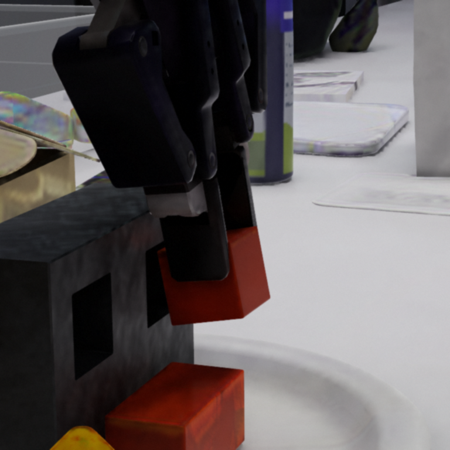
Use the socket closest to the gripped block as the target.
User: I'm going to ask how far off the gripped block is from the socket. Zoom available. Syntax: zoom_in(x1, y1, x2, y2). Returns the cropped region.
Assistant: zoom_in(100, 180, 310, 390)
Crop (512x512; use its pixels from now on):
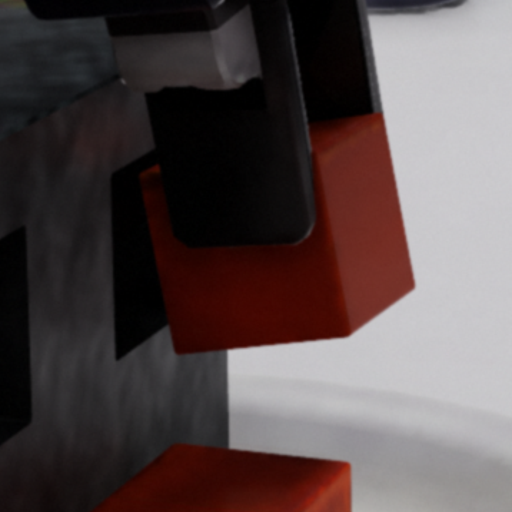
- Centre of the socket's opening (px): (151, 243)
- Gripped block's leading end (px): (194, 242)
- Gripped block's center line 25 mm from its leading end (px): (346, 224)
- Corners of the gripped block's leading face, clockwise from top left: (136, 173), (214, 133), (248, 307), (173, 356)
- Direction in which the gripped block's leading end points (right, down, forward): [-0.91, 0.12, 0.40]
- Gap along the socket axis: 8 mm
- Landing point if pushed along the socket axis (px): (146, 238)
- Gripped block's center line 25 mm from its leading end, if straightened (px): (351, 255)
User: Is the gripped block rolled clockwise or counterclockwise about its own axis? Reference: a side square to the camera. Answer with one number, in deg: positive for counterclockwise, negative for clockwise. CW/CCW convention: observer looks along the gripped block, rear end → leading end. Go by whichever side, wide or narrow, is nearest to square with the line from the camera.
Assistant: 10.7
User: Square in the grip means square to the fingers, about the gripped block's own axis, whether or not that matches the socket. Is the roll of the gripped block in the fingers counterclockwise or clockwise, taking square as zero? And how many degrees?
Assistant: Clockwise, 9.5 degrees
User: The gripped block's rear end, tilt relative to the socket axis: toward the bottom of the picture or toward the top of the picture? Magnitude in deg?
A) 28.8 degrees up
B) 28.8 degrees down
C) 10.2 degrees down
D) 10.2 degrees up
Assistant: D
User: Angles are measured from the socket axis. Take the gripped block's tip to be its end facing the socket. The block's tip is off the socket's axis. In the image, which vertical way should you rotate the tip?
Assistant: Up
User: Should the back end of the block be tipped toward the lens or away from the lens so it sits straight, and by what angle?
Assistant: Away from the lens, 4.8°
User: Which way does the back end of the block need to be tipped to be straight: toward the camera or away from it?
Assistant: The back end needs to be tipped away from the camera.
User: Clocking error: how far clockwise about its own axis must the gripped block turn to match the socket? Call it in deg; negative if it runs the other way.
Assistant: -1.0
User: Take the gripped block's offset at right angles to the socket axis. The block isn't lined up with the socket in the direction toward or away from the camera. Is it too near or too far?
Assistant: Too near
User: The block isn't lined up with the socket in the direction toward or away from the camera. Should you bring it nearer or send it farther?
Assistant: Farther
